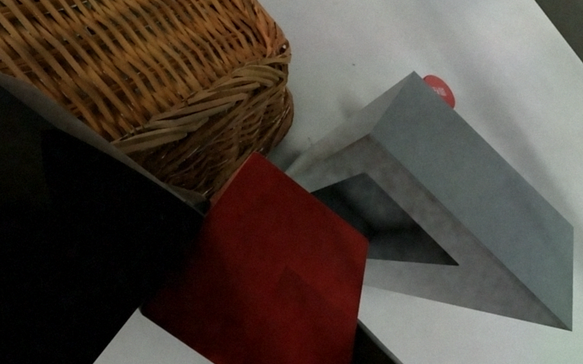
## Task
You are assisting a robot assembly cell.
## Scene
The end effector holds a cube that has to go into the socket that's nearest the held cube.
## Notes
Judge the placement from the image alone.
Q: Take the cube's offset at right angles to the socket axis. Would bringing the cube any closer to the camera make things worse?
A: Yes
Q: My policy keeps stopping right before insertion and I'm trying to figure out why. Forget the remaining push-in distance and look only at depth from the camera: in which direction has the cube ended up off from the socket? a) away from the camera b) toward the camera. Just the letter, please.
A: b
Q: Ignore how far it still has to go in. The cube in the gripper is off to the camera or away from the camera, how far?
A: To the camera, 16 mm.
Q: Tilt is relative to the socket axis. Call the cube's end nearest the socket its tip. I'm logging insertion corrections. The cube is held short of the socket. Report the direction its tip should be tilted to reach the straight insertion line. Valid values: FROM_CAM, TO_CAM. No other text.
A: TO_CAM
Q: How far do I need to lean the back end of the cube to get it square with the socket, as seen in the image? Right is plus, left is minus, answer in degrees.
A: -13°
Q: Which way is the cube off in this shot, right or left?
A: It's off to the left.
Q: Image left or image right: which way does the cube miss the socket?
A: Image left
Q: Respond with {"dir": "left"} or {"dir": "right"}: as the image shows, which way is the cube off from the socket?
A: {"dir": "left"}
